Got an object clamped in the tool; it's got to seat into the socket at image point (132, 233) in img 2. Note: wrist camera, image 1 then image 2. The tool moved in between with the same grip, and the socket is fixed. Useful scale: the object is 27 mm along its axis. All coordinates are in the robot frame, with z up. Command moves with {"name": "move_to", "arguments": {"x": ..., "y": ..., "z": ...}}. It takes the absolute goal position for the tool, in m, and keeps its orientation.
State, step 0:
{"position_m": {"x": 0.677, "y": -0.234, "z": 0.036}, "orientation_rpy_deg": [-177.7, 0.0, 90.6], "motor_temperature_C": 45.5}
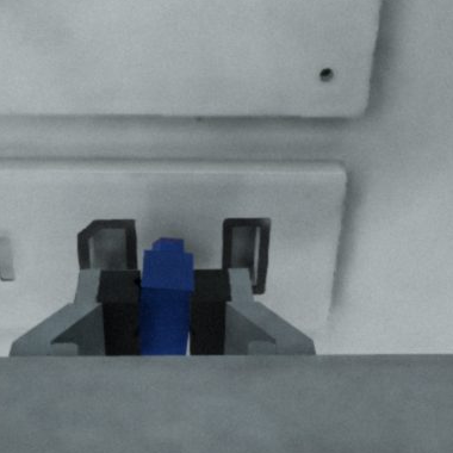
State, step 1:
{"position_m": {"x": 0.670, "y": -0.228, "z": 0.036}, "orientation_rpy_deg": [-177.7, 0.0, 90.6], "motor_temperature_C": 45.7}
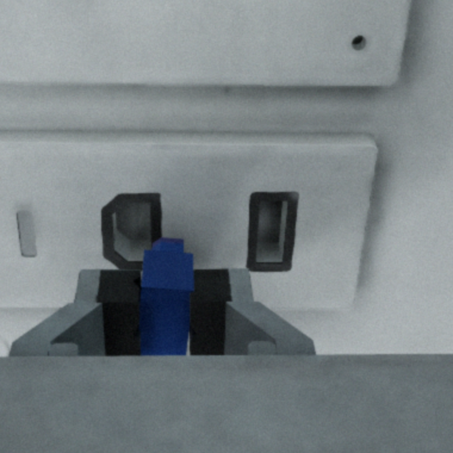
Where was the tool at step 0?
{"x": 0.677, "y": -0.234, "z": 0.036}
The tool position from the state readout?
{"x": 0.670, "y": -0.228, "z": 0.036}
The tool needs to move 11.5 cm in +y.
{"name": "move_to", "arguments": {"x": 0.670, "y": -0.113, "z": 0.036}}
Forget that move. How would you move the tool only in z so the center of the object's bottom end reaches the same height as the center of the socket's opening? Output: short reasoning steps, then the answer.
Now at {"x": 0.670, "y": -0.228, "z": 0.036}
Move by {"x": 0.000, "y": 0.000, "z": -0.006}
x: 0.670 + 0.000 = 0.670
y: -0.228 + 0.000 = -0.228
z: 0.036 - 0.006 = 0.030
So: {"name": "move_to", "arguments": {"x": 0.670, "y": -0.228, "z": 0.030}}
